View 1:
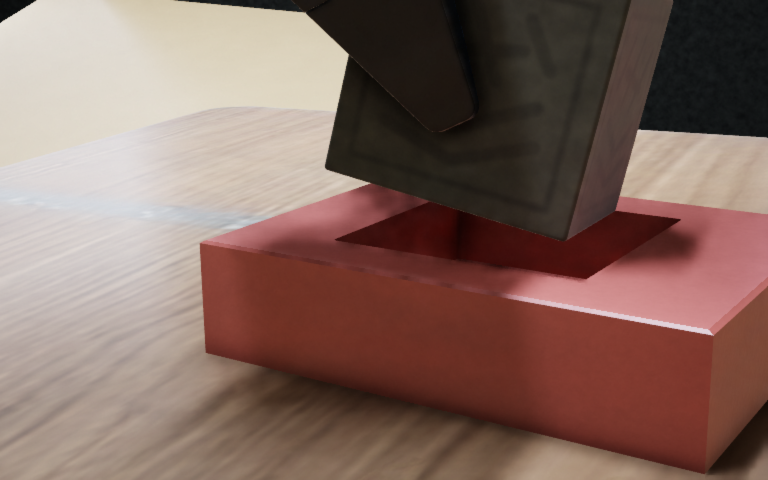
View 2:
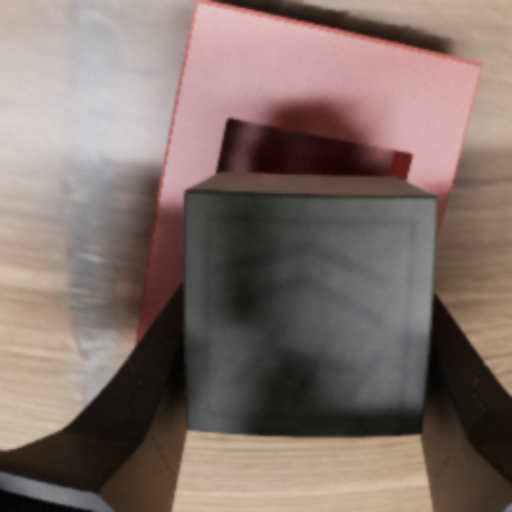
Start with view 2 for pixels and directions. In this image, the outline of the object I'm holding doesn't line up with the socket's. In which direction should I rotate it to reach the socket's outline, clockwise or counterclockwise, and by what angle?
Clockwise, 10.3°.

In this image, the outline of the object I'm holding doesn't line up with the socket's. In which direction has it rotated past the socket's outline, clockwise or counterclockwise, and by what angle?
Counterclockwise, 10.3°.

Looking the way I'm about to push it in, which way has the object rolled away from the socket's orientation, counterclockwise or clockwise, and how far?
Counterclockwise, 10.3°.

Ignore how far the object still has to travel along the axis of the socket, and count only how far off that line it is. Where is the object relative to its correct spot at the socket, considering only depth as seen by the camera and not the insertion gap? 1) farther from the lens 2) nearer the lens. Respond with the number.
1

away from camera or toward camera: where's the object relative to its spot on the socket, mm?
away from camera, 8.2 mm

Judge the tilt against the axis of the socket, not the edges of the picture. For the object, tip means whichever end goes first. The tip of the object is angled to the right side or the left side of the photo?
It is angled to the right side.

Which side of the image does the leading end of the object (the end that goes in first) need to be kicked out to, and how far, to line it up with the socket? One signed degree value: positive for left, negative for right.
2.9°

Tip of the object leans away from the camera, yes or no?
Yes

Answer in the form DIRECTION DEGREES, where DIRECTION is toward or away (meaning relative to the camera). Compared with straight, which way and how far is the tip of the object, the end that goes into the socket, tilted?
away 13.1

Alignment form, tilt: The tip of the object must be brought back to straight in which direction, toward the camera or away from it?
The tip must be brought back 13.1° toward the camera.
